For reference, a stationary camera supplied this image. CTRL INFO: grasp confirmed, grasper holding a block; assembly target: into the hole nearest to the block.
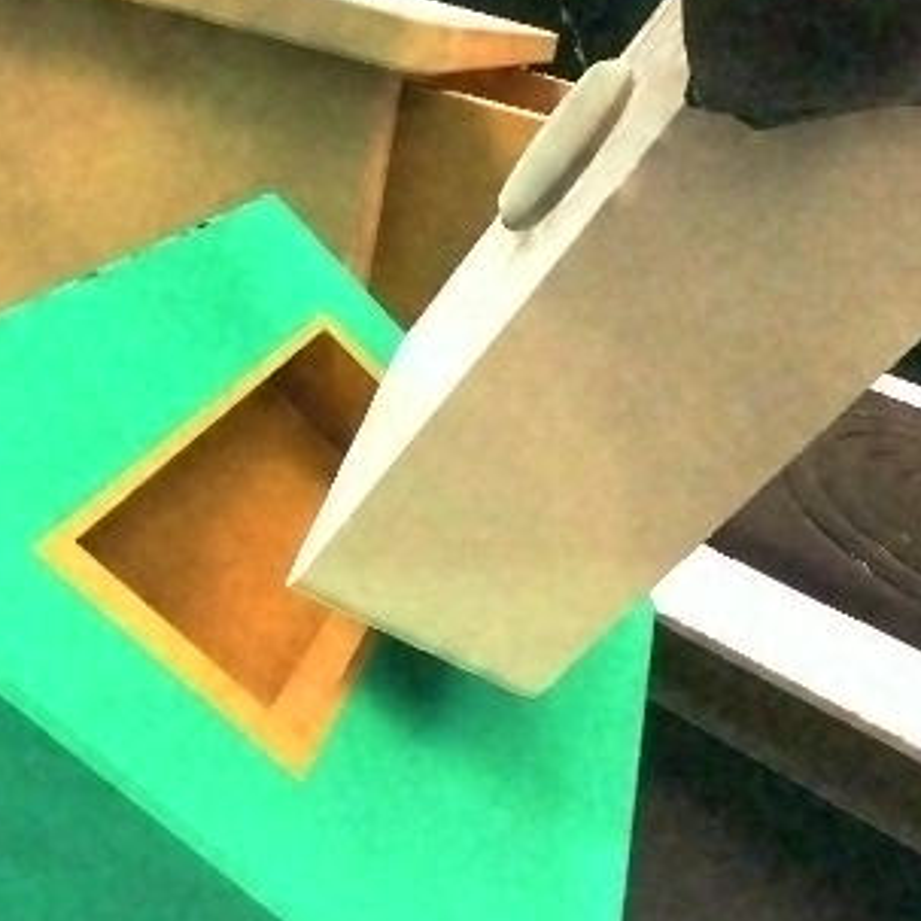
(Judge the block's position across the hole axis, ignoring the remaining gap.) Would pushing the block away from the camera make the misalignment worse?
Yes
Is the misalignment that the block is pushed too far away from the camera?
Yes
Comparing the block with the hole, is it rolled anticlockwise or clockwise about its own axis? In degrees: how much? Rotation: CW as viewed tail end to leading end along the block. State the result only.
Anticlockwise, 9°
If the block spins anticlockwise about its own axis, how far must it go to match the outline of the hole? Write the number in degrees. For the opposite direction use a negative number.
-9
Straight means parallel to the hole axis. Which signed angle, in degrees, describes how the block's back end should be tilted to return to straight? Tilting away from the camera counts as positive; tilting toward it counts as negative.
+4°
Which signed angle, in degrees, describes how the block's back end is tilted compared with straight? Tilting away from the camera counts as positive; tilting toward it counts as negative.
-4°
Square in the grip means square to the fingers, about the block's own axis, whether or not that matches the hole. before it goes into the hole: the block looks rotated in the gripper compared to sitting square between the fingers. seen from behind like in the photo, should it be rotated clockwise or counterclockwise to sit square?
clockwise
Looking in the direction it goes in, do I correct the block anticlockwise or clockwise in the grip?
clockwise
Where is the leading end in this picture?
(451, 496)
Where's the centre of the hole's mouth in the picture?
(316, 493)
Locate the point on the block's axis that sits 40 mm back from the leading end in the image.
(721, 188)
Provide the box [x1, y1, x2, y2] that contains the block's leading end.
[277, 343, 555, 710]
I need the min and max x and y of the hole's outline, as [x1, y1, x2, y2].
[73, 327, 458, 742]
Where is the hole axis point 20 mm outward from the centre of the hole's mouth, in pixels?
(470, 379)
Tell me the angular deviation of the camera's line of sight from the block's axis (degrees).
50°
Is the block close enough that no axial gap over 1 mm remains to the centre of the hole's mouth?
No
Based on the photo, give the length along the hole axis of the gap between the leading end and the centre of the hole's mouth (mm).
8.1 mm
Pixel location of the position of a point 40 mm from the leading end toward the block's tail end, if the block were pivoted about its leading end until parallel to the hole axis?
(792, 260)
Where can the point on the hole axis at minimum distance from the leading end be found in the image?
(376, 449)
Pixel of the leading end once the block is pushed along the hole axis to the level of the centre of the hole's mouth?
(392, 536)
